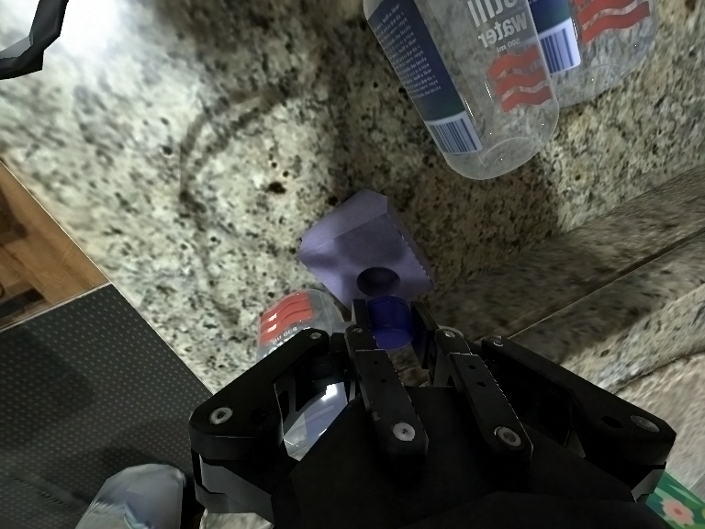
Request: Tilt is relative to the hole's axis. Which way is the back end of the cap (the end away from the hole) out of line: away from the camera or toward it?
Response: Away from the camera

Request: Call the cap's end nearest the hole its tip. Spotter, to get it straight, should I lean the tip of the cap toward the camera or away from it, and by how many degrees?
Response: Away from the camera, 4°

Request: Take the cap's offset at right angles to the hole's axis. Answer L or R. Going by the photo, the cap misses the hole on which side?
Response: R

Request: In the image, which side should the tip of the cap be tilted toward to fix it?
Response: Right

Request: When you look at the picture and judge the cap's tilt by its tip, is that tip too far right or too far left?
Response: The tip is too far left.

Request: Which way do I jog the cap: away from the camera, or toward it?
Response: away

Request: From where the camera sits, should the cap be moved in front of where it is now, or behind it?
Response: behind
